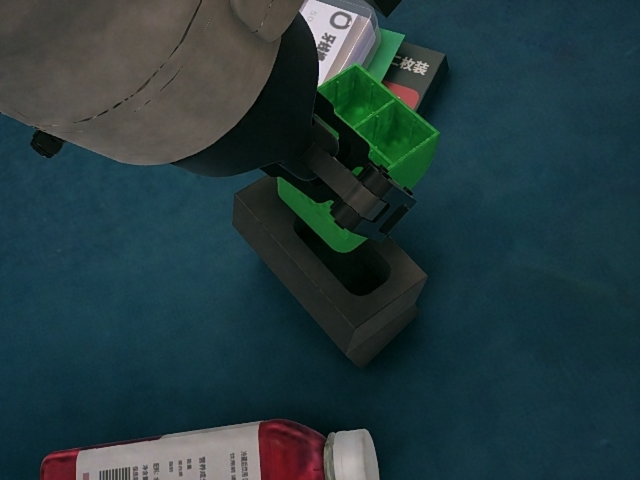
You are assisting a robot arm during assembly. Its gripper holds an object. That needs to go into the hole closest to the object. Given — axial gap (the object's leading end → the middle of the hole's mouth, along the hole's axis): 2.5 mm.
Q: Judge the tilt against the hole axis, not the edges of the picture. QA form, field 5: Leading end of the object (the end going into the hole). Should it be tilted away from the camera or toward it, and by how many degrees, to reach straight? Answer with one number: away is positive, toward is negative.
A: -2°
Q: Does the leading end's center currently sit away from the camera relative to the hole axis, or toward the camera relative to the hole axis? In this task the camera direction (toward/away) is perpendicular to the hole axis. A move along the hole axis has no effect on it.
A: Away
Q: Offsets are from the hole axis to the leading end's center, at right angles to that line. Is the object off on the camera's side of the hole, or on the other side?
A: the other side
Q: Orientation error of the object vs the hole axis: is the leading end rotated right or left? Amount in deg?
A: Right, 5 deg
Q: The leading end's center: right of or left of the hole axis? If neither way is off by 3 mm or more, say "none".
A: Left
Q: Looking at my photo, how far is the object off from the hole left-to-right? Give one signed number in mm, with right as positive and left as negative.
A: -14.2 mm
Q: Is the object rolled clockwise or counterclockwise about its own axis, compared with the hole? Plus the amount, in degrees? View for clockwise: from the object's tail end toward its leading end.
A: Counterclockwise, 2 deg
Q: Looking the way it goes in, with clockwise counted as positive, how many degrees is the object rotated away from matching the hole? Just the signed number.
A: -2
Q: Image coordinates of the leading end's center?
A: [324, 209]
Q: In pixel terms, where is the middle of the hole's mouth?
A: [341, 247]
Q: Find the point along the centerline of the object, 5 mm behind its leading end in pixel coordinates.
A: [325, 204]
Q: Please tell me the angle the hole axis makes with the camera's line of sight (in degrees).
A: 32 deg
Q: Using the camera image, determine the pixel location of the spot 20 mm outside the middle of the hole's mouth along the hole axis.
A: [347, 228]
